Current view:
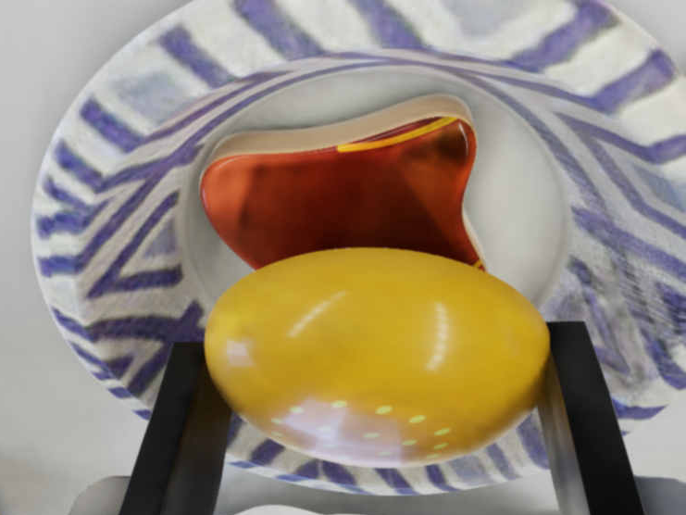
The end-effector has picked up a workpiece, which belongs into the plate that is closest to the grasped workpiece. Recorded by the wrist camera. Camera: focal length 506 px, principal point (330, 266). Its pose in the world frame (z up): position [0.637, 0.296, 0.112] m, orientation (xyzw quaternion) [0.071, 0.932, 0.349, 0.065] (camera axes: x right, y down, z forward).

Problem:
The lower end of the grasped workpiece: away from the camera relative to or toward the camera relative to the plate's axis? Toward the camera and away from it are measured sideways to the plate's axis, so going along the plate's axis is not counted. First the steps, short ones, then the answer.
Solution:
Leading end at (372, 359), plate at (370, 341)
Gap along the axis ≈ 6.0 mm
Pushed straight in, it lands at (372, 337)
Its miss has a component of 4.1 px toward the camera
Scale that way ≈ 2.89 px/mm
Offset = 4.1 / 2.89 = 1.4 mm
Answer: toward
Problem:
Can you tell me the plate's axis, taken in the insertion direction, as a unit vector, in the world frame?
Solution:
[0.00, 0.00, -1.00]
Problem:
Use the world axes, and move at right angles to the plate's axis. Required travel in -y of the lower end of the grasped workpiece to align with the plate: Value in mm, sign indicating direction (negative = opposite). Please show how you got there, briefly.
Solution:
Move right ≈ -0.6 mm, along [-0.99, 0.14, 0.00]
Move away from the camera ≈ 1.4 mm, along [0.14, 0.99, 0.00]
y: -0.6 × 0.14 + 1.4 × 0.99 = 1.3 mm
Answer: -1.3
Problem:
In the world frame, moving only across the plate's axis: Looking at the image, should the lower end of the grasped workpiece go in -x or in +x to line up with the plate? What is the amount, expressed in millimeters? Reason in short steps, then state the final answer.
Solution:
Move right ≈ -0.6 mm, along [-0.99, 0.14, 0.00]
Move away from the camera ≈ 1.4 mm, along [0.14, 0.99, 0.00]
x: -0.6 × -0.99 + 1.4 × 0.14 = 0.8 mm
Answer: 0.8 mm +x
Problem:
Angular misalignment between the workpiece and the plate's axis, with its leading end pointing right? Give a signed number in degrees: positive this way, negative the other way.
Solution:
1
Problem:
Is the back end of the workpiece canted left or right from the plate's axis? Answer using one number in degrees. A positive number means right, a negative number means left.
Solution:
-1
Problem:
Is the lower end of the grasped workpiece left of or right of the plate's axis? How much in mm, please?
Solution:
0.6 mm right
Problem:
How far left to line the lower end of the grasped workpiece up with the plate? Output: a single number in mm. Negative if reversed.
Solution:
0.6
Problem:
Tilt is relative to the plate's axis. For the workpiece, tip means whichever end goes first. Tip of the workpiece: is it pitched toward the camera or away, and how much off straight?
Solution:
Toward, 7°
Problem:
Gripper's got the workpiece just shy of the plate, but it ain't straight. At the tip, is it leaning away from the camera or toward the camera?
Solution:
Toward
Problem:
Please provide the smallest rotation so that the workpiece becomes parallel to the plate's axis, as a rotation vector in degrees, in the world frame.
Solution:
[7, -2, 0]
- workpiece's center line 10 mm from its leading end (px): (371, 401)
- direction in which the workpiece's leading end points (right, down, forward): [0.09, -0.75, 0.66]
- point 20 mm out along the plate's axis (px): (369, 419)
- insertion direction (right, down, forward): [0.07, -0.66, 0.75]
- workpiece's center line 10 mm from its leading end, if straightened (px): (372, 398)
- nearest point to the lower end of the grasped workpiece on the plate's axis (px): (369, 363)
